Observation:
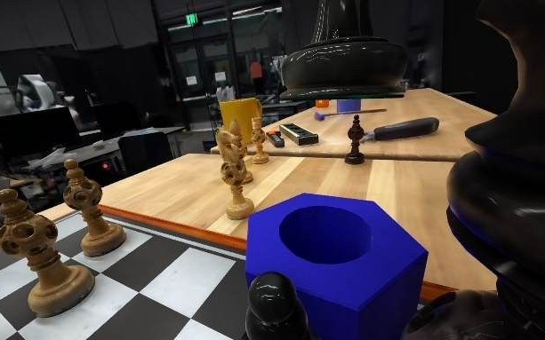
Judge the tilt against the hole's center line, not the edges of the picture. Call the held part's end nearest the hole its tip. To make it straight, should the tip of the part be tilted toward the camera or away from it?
The tip should be tilted 4° away from the camera.
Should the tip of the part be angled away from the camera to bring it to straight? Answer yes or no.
yes
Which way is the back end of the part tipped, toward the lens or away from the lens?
Away from the lens
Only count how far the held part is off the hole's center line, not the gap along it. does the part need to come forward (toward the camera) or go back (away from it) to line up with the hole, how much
back, 7 mm
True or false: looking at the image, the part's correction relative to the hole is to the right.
False
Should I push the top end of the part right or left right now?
Left
